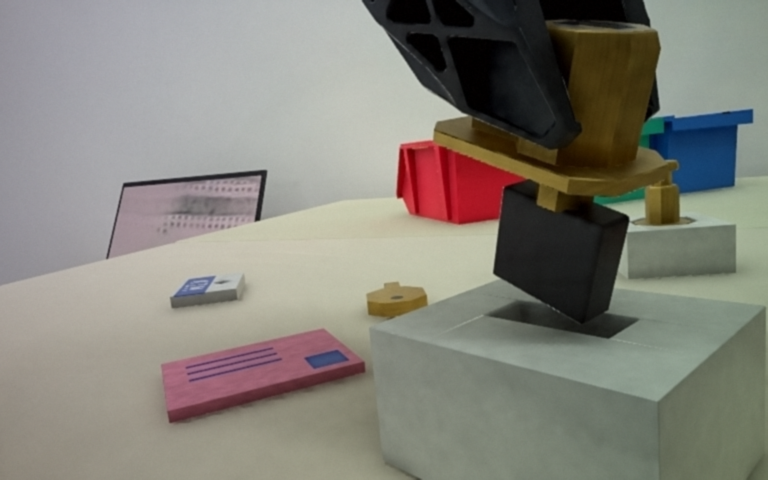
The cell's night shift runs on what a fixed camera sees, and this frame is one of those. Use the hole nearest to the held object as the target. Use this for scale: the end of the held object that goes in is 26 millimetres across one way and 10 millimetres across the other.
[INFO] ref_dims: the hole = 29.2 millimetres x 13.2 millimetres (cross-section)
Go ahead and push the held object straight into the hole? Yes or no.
No. Tilt the held object's back end 11° left and 16° away from the camera, pivoting on its bottom. Twist it 7° counterclockwise, as seen from its back end. Shift the held object 2 mm right and 2 mm towards the camera. Then push it straight in.
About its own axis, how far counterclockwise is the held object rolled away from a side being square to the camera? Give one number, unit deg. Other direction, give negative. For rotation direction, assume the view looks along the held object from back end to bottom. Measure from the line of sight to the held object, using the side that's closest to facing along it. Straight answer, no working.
-34
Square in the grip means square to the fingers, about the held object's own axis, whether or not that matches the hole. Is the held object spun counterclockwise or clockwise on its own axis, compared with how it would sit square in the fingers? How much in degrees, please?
clockwise, 1°
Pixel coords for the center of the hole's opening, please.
(557, 316)
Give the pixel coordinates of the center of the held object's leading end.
(546, 292)
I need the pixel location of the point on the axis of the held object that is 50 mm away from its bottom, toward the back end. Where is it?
(586, 65)
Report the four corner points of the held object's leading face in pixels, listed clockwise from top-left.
(489, 275), (518, 263), (610, 312), (581, 328)
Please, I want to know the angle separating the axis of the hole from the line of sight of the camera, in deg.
72°
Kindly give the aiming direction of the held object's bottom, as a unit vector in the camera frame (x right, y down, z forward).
[-0.02, 0.89, 0.45]
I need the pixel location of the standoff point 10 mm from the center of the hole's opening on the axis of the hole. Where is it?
(555, 273)
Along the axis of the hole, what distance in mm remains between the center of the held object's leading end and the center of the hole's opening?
5 mm
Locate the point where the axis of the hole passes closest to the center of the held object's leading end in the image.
(556, 294)
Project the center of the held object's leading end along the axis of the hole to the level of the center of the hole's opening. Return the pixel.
(547, 314)
